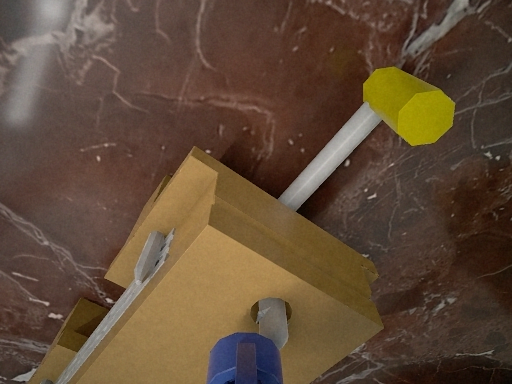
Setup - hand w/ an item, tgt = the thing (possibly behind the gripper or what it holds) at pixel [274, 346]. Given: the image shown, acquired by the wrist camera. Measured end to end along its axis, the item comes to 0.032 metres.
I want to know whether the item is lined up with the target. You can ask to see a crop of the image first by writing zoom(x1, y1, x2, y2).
zoom(210, 264, 330, 384)
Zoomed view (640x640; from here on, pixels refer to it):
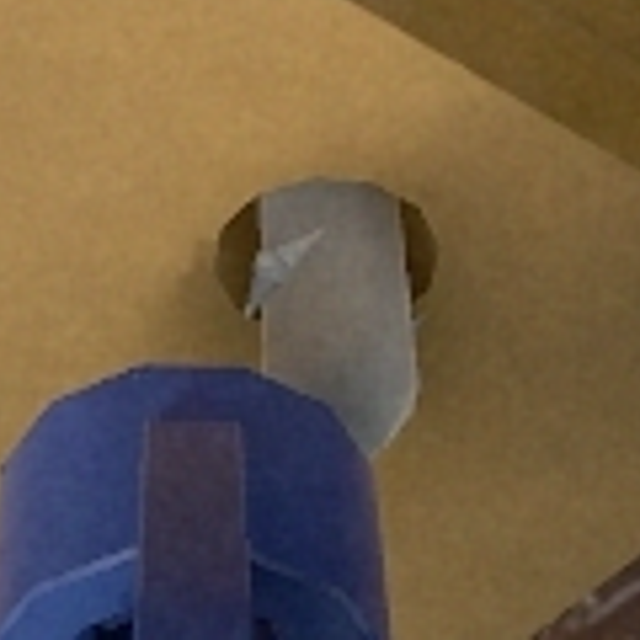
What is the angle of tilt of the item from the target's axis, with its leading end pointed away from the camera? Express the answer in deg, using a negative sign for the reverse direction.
5
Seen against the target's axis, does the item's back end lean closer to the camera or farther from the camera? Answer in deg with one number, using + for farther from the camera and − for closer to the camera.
-5
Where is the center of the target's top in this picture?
(344, 437)
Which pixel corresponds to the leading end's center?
(187, 496)
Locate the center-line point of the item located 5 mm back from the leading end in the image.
(186, 573)
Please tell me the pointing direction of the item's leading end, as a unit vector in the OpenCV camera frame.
[-0.02, -0.41, 0.91]
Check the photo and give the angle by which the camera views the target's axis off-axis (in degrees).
53
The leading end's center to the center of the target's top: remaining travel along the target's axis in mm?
3.6 mm
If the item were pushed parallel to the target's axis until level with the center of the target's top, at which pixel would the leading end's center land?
(188, 441)
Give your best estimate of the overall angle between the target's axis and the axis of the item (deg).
5
